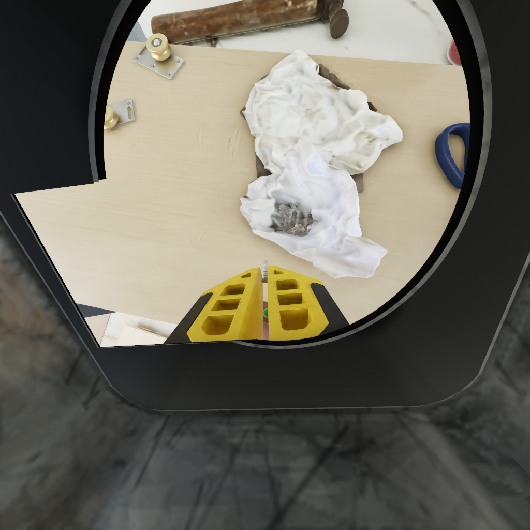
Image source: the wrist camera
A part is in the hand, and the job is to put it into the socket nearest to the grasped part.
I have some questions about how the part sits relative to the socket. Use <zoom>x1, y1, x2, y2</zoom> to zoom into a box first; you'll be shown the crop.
<zoom>220, 240, 340, 360</zoom>
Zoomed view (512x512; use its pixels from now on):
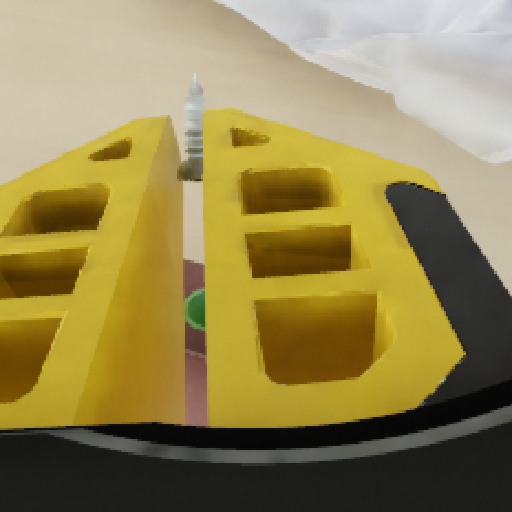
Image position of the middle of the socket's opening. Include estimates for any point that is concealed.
(217, 308)
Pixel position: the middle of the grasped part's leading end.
(196, 178)
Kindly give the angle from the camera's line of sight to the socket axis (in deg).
52
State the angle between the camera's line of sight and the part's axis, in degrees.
73
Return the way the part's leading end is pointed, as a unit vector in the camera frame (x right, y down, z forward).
[0.01, 0.98, 0.19]
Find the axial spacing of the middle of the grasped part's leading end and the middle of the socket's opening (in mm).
28.9
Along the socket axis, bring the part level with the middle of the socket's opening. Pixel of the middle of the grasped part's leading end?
(204, 329)
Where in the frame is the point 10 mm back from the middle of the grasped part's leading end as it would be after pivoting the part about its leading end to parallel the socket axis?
(193, 119)
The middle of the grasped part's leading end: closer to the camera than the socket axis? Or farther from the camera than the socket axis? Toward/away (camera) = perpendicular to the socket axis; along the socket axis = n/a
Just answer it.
closer
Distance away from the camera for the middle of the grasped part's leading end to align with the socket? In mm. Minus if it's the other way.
+5.4
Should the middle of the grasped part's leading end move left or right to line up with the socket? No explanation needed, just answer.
right
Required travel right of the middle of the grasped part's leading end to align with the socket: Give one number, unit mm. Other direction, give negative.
+2.5
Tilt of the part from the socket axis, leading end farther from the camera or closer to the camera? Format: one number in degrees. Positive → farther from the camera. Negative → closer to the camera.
-11
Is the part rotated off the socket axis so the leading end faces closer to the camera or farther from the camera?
closer
